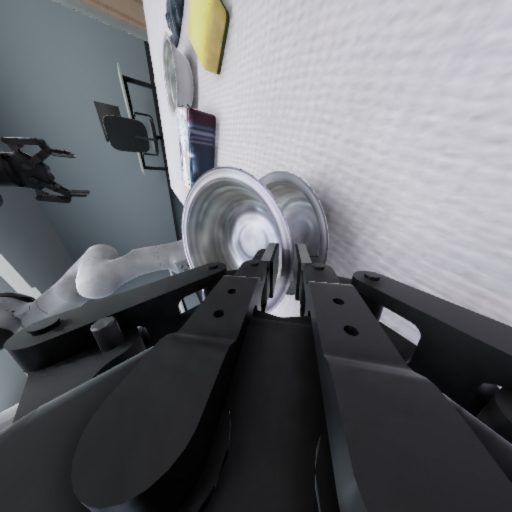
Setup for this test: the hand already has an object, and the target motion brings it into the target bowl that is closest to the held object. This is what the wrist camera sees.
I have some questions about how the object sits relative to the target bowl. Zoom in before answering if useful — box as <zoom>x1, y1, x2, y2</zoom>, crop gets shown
<zoom>170, 90, 380, 300</zoom>
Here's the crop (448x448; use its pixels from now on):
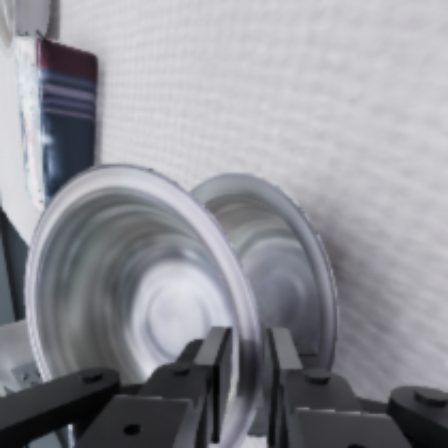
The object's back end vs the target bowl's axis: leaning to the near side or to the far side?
Near side
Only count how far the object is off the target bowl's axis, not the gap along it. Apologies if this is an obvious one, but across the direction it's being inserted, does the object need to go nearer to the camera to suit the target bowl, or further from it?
nearer
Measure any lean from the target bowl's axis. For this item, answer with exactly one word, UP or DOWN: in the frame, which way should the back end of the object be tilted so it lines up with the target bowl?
UP
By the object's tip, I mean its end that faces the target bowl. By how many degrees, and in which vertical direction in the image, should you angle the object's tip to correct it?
3° down
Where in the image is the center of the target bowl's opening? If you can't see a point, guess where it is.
x=220, y=315
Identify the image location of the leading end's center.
x=177, y=324
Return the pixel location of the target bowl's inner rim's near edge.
x=319, y=295
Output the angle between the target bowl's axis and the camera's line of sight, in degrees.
51°
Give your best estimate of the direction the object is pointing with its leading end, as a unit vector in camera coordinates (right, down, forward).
[0.59, -0.24, 0.77]
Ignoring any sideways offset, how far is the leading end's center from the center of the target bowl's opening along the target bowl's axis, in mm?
19.9 mm
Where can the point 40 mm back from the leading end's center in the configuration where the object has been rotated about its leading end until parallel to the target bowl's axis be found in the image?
x=105, y=338
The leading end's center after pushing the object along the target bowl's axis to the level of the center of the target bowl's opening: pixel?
x=206, y=318
